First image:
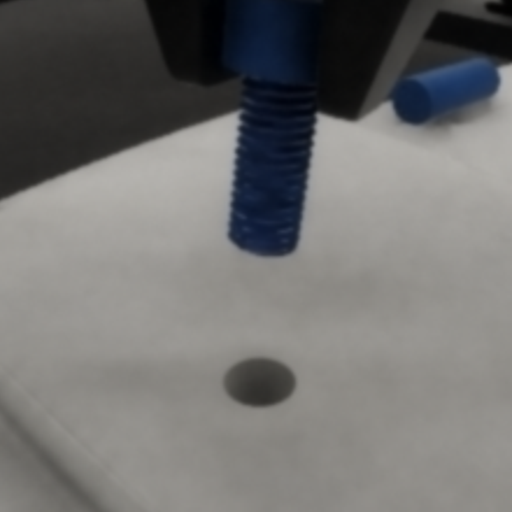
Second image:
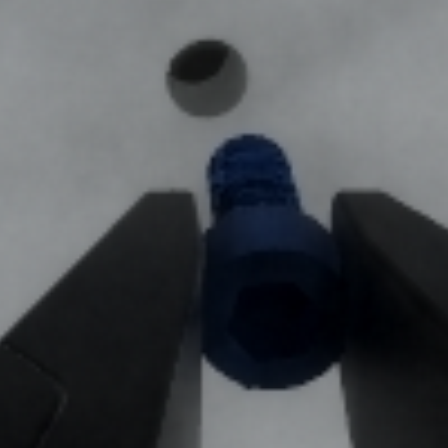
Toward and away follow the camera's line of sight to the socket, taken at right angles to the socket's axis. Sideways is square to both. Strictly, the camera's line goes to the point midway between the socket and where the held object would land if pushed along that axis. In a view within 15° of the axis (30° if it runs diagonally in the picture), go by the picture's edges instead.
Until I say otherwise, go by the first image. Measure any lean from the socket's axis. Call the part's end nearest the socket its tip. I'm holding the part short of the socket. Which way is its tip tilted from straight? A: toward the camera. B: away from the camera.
A
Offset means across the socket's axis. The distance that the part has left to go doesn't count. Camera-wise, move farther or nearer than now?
Nearer
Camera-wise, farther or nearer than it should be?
Farther
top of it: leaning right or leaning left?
right
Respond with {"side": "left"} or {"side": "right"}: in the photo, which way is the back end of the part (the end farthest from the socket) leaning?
{"side": "right"}
